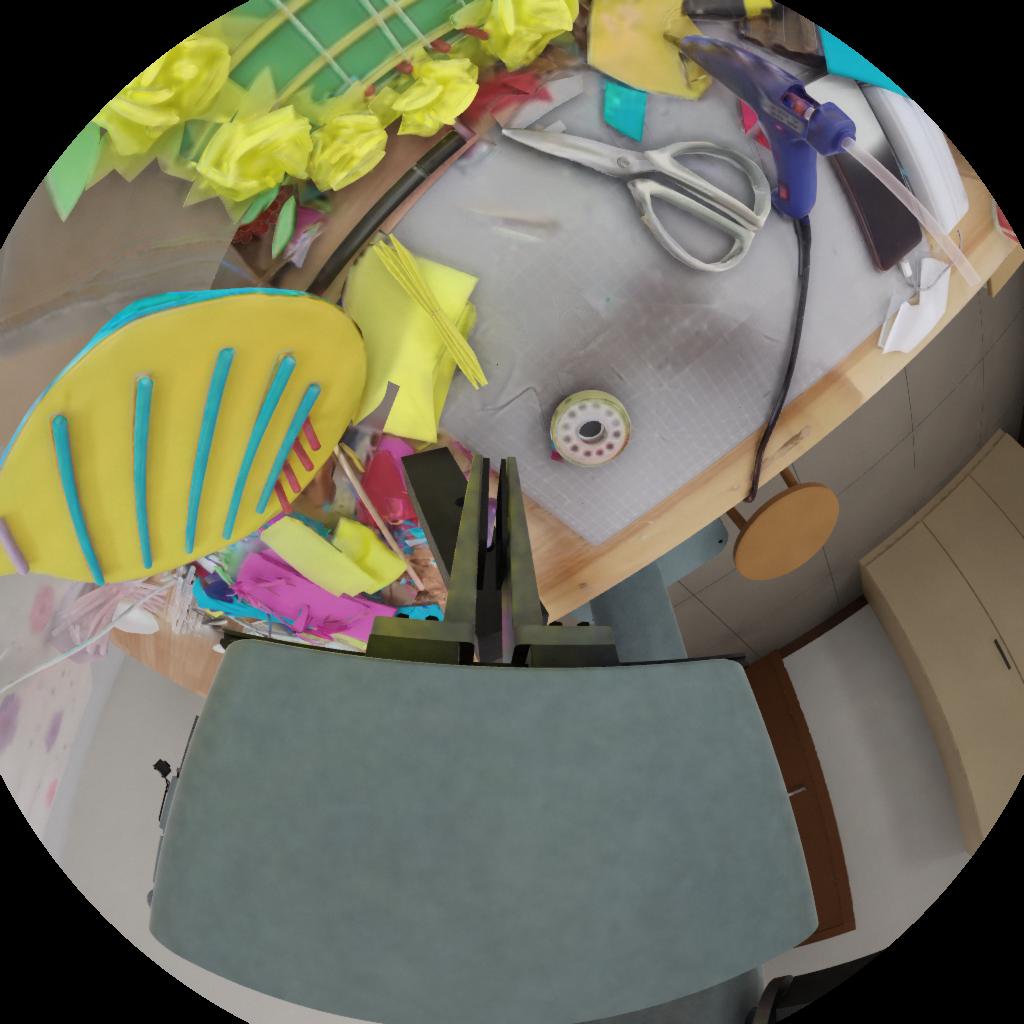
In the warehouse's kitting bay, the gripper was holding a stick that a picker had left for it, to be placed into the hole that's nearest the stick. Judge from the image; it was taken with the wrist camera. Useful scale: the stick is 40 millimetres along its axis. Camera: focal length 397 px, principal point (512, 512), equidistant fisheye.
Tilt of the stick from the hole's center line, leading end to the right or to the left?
Left
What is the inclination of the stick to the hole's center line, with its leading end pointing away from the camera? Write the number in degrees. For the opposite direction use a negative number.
17
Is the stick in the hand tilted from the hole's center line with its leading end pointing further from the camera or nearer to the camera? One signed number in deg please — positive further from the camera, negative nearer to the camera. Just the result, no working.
17
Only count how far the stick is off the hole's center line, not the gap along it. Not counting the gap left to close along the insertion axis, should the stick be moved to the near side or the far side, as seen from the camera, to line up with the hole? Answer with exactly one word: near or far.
far
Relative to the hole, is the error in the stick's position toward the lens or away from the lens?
Toward the lens
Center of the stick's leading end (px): (485, 543)
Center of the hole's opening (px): (486, 546)
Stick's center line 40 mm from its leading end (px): (491, 502)
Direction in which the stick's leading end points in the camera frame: [-0.11, 0.54, 0.84]
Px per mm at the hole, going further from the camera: 1.3
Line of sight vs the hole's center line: 44°
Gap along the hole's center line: 0.34 cm
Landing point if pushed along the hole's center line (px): (486, 548)
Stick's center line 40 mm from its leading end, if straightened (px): (484, 484)
